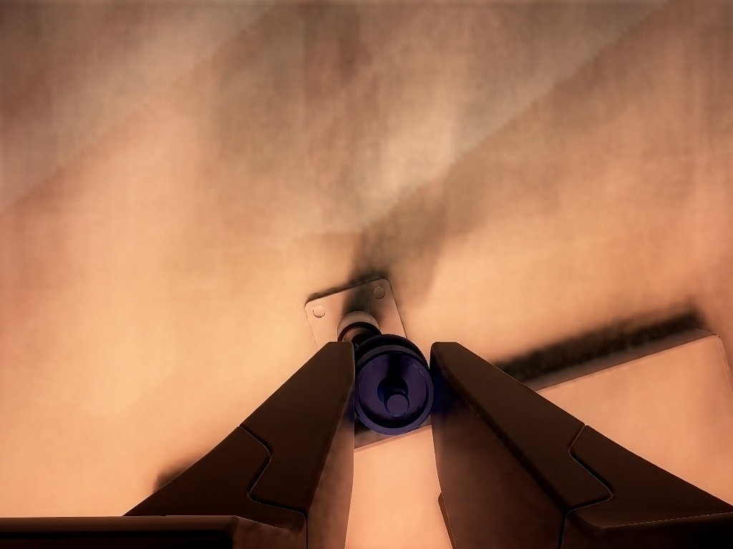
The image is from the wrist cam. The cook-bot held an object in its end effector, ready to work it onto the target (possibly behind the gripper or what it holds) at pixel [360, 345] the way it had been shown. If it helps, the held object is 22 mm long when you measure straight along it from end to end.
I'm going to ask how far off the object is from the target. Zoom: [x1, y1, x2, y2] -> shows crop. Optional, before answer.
[270, 290, 450, 470]
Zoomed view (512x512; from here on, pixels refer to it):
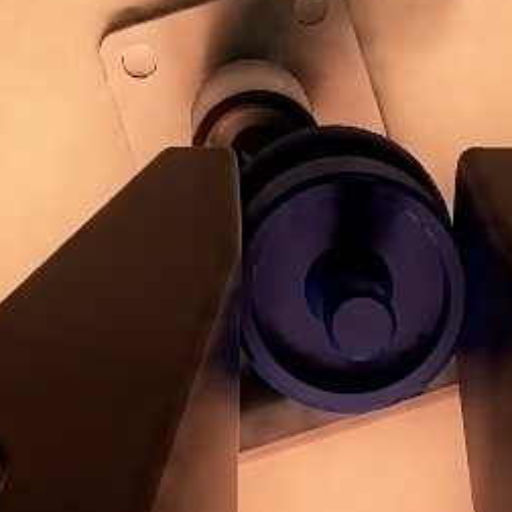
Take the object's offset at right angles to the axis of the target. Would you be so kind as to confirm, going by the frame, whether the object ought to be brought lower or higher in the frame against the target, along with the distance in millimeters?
Higher, 5 mm
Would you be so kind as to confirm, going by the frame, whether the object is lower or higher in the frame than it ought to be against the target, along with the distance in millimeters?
Lower, 5 mm
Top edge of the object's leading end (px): (332, 123)
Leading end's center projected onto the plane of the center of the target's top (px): (331, 237)
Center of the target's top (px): (258, 158)
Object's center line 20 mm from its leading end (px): (359, 317)
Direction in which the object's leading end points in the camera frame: [-0.04, -0.05, 1.00]
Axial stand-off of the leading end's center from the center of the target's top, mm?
Hard to tell from nearly end-on: about 0 to 8 mm. A look from the side would settle it.
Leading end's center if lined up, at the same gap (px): (258, 160)
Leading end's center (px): (332, 240)
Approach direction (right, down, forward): [-0.04, -0.07, 1.00]
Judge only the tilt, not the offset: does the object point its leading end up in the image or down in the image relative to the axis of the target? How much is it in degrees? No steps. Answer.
Down, 1°
